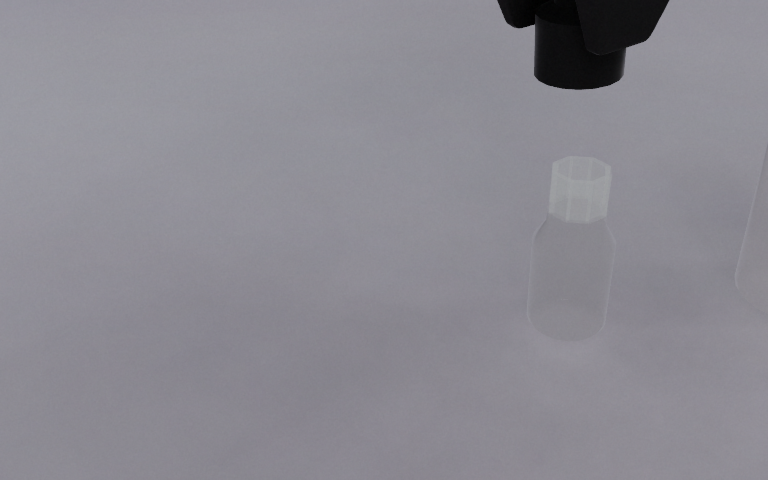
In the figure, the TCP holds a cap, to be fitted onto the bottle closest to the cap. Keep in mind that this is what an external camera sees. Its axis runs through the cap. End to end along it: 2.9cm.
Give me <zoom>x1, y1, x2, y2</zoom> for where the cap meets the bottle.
<zoom>400, 0, 690, 290</zoom>
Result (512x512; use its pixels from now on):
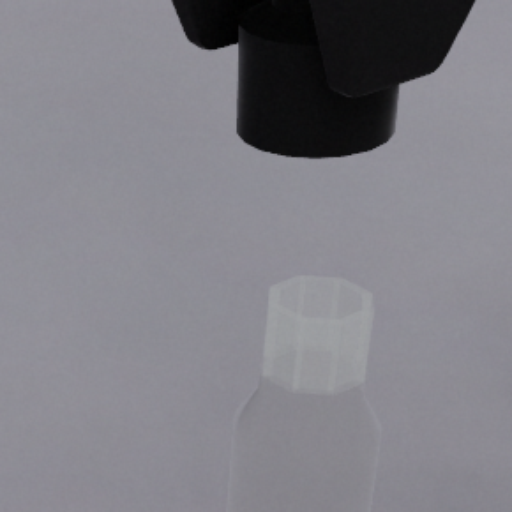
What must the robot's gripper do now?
Tilt the cap's upper end 2.7 degrees away from the camera, pivoting on its bottom. Move the cap 2.9 mm right and 4.1 mm away from the camera. Then slide it straight on.
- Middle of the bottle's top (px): (321, 298)
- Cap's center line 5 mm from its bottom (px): (317, 87)
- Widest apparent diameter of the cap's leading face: 158 px
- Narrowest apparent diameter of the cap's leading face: 60 px
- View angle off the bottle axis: 63.3 degrees
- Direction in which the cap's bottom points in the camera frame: [0.08, 0.82, 0.56]
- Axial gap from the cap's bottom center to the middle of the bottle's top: 24.4 mm
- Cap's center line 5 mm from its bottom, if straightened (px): (318, 87)
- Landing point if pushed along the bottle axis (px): (296, 311)
